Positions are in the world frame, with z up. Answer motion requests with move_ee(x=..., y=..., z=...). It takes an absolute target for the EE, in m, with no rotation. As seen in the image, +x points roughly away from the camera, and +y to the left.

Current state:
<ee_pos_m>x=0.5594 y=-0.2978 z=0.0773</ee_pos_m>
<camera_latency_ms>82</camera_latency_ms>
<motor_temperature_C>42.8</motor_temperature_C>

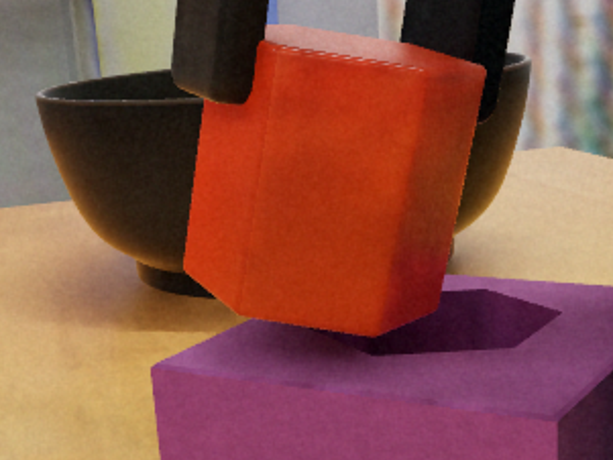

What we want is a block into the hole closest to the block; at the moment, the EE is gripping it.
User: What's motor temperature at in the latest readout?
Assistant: 42.8 C

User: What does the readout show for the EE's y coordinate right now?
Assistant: -0.2978 m
